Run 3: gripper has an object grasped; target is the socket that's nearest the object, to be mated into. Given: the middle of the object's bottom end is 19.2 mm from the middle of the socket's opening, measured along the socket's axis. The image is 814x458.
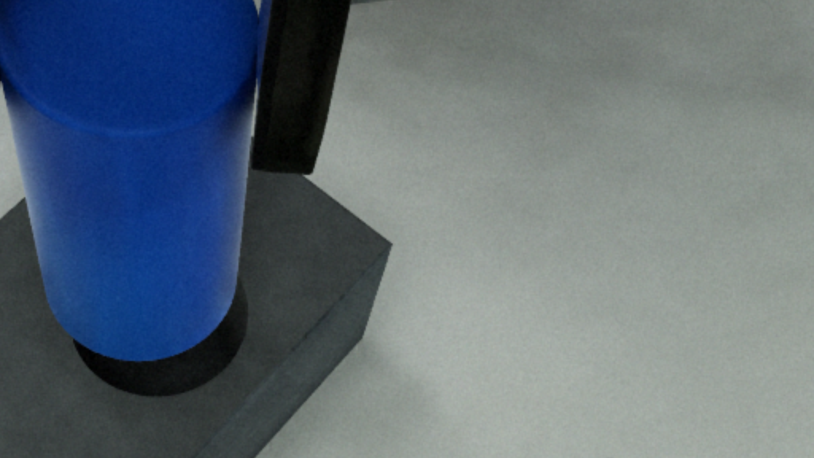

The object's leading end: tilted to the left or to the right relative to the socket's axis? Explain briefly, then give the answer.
Leading end at (141, 275)
50 mm back along its center line: (133, 81)
If it were straight, that would be at (122, 91)
The difference has a component of 11.3 px to the right
At about 8.56 px/mm, that's 11.3 / 8.56 = 1.3 mm
Its back end leans asin(1.3 / 50) = 1° that way, so its leading end points to the left
Final answer: left
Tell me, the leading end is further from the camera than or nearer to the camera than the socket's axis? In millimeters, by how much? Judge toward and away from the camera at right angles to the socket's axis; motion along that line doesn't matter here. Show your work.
Leading end at (141, 275), socket at (159, 312)
Gap along the axis ≈ 19.2 mm
Pushed straight in, it lands at (146, 324)
Its miss has a component of 10.4 px nearer to the camera
Scale that way ≈ 5.36 px/mm
Offset = 10.4 / 5.36 = 1.9 mm
Final answer: 1.9 mm nearer
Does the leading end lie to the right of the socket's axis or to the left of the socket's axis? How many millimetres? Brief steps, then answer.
Leading end at (141, 275), socket at (159, 312)
Gap along the axis ≈ 19.2 mm
Pushed straight in, it lands at (146, 324)
Its miss has a component of 13.9 px to the left
Scale that way ≈ 5.91 px/mm
Offset = 13.9 / 5.91 = 2.4 mm
Final answer: 2.4 mm left
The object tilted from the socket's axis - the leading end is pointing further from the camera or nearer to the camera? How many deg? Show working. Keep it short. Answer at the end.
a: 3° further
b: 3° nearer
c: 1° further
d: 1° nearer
If it were straight, the object would be seen about 26° from end-on
It's seen about 27° from end-on
Its back end leans 27 - 26 = 1° further from the camera, so its leading end points nearer to the camera
Final answer: d
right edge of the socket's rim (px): (248, 304)
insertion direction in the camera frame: [-0.10, 0.43, 0.90]
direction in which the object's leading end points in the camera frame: [-0.12, 0.46, 0.88]
